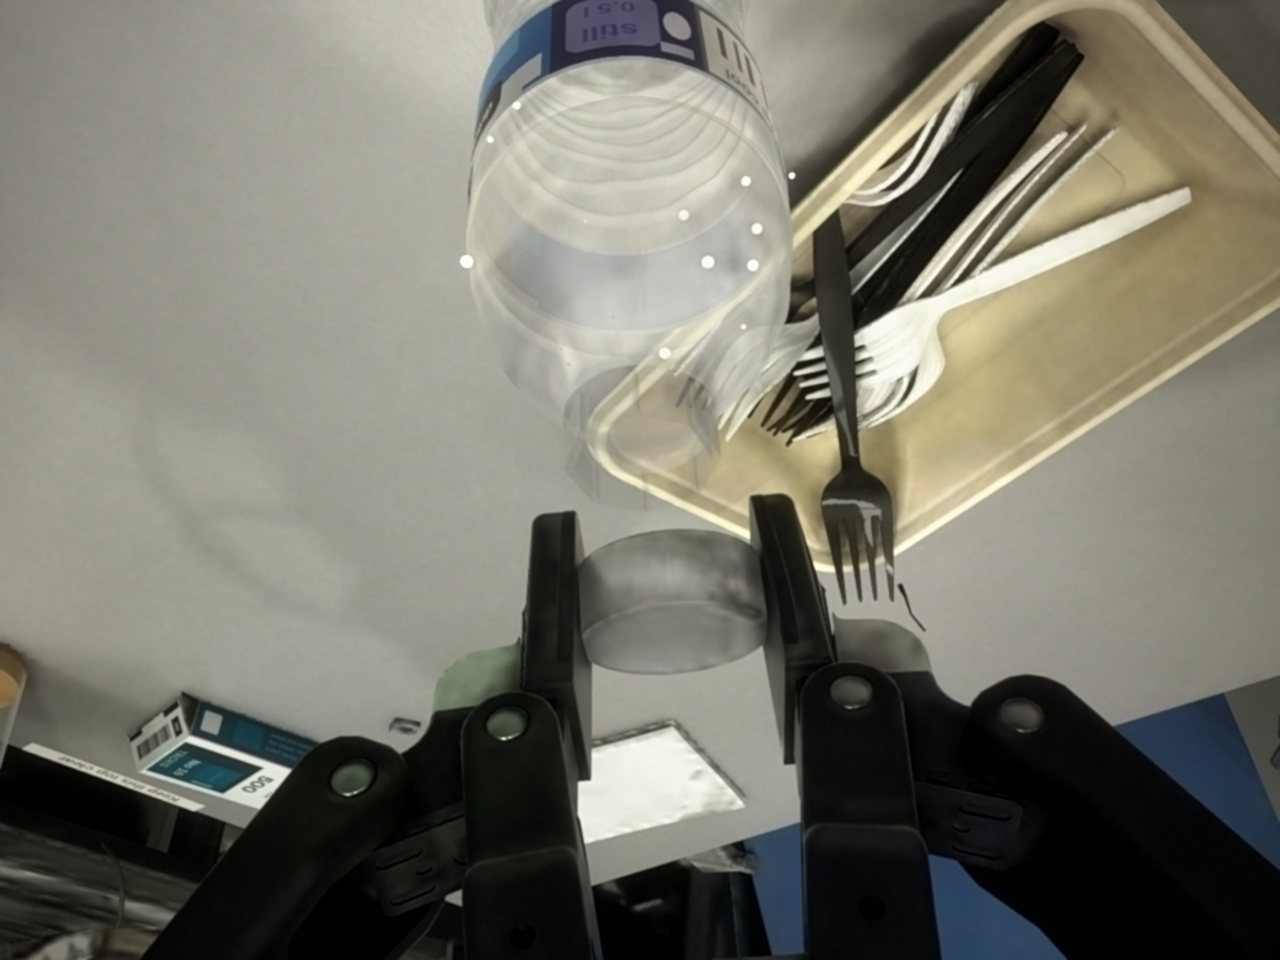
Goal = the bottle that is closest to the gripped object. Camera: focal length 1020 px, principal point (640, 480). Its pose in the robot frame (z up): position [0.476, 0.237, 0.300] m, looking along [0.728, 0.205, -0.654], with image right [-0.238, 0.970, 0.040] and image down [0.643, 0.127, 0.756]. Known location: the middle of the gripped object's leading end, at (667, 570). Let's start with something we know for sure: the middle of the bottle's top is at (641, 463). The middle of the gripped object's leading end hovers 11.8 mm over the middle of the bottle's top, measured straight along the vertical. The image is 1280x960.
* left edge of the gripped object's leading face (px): (573, 578)
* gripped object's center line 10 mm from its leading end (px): (673, 630)
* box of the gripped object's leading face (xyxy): [573, 525, 762, 609]
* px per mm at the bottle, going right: 6.5
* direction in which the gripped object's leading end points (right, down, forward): [-0.07, -0.86, 0.51]
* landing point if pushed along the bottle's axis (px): (663, 512)

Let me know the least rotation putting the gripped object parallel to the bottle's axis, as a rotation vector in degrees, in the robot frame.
[4, -9, 0]

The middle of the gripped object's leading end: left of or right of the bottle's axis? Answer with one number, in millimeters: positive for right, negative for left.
+3

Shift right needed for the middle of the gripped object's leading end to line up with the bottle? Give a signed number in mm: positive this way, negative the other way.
-3

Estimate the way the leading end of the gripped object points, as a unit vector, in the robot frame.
[-0.16, -0.08, -0.98]

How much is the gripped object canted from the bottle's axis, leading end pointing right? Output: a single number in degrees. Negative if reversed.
-1

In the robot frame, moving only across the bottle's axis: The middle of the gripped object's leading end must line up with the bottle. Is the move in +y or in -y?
-y

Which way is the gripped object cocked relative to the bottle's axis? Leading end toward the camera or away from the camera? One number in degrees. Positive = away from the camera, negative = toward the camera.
-10

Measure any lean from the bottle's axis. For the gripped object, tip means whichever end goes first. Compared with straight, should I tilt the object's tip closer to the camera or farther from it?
Farther from the camera.

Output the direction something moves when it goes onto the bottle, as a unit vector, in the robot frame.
[0.00, 0.00, -1.00]

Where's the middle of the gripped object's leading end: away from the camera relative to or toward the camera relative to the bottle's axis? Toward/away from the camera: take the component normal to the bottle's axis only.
away

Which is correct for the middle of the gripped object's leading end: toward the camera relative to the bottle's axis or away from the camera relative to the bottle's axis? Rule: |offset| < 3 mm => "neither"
away
